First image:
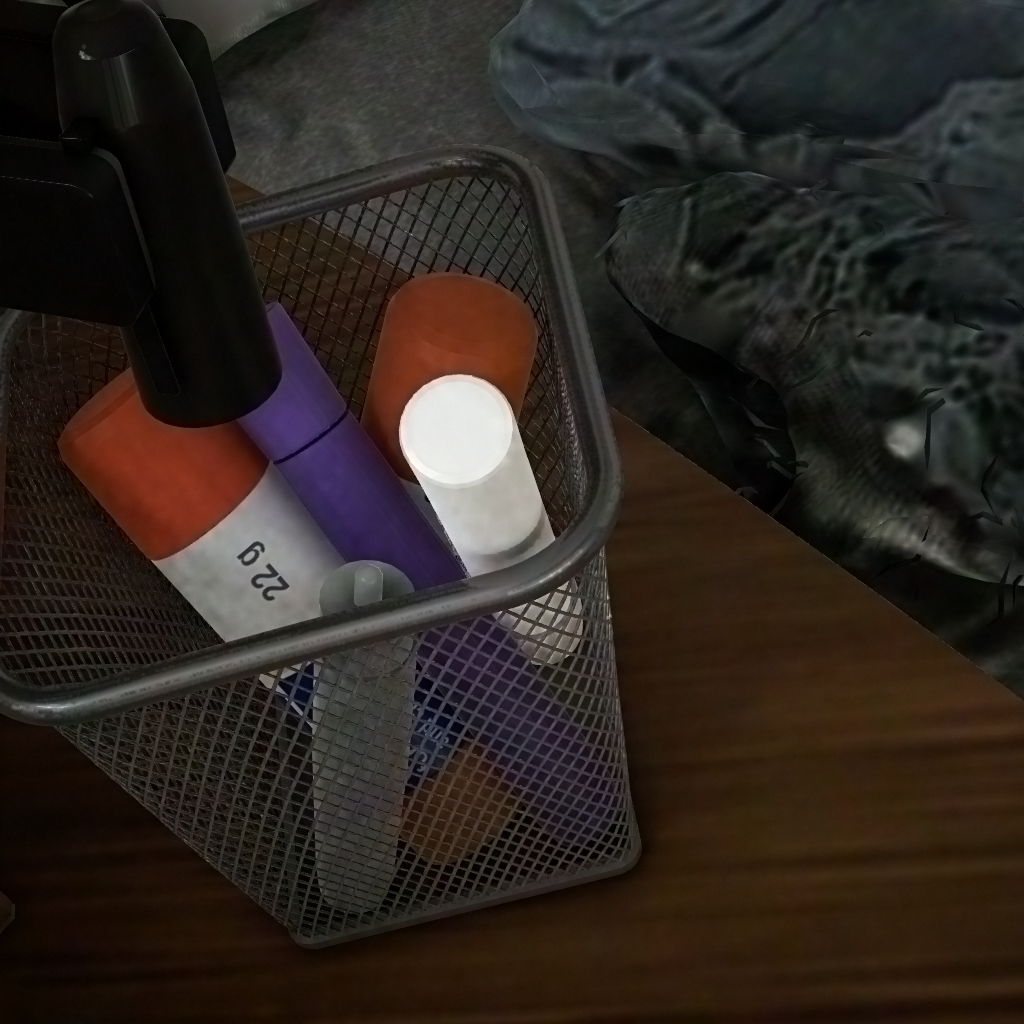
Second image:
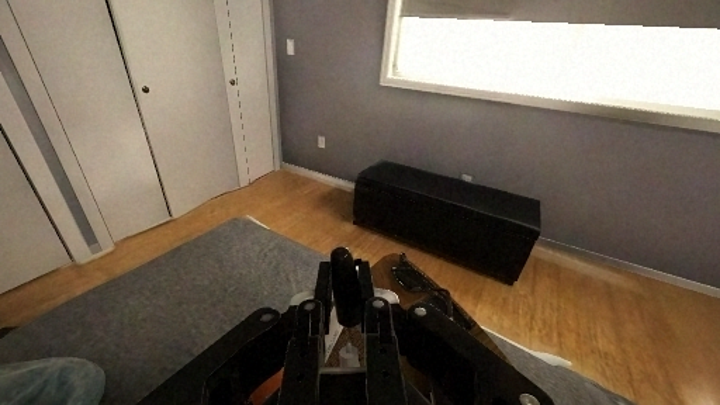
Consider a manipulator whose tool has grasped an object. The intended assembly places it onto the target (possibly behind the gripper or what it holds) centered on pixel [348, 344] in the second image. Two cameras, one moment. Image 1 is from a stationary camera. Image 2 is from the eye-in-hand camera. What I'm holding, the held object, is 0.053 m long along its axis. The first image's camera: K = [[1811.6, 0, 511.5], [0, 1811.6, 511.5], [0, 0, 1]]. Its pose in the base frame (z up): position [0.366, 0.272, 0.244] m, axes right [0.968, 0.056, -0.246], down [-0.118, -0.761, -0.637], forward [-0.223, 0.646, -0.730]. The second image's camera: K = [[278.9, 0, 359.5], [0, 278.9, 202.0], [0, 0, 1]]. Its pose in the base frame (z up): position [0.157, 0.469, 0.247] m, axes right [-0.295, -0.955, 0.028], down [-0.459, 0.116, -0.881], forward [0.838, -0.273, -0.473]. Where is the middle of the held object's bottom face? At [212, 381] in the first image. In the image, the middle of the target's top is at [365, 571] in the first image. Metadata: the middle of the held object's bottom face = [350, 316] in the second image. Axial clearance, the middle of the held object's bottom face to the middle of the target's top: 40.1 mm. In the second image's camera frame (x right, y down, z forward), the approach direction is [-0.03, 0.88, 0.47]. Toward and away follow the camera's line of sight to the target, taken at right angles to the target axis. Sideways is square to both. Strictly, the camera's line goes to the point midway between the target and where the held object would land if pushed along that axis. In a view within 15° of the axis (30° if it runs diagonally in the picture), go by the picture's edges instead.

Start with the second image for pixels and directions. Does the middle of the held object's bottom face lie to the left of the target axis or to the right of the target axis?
Right

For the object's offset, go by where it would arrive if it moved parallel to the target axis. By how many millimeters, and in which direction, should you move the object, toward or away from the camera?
8 mm away from the camera

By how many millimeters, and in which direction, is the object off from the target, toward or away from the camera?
8 mm toward the camera

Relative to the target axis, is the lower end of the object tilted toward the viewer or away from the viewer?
Toward

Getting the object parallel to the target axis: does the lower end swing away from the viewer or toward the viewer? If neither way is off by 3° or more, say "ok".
Away

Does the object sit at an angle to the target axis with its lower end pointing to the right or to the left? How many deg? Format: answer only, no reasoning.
Right, 7.7°

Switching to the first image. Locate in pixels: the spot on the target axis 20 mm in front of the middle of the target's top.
[320, 480]

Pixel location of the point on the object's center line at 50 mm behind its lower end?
[103, 30]

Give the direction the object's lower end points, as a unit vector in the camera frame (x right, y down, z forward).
[0.13, 0.72, 0.68]

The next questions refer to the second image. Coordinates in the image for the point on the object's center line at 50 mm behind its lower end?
[340, 253]

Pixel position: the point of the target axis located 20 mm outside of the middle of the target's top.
[348, 326]

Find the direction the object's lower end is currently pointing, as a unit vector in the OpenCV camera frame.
[0.11, 0.91, 0.40]

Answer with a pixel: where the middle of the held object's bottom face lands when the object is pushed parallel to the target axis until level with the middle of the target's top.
[350, 354]

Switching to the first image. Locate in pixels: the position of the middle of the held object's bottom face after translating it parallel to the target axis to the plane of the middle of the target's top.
[313, 572]

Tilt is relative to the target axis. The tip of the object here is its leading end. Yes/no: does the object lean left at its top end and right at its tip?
no

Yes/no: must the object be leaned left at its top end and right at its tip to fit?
yes

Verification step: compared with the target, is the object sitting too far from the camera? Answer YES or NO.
YES

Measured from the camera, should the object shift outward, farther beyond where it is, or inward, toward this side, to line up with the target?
Inward

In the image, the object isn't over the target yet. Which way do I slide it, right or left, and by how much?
Right, 7 mm

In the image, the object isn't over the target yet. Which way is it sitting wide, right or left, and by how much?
Left, 7 mm
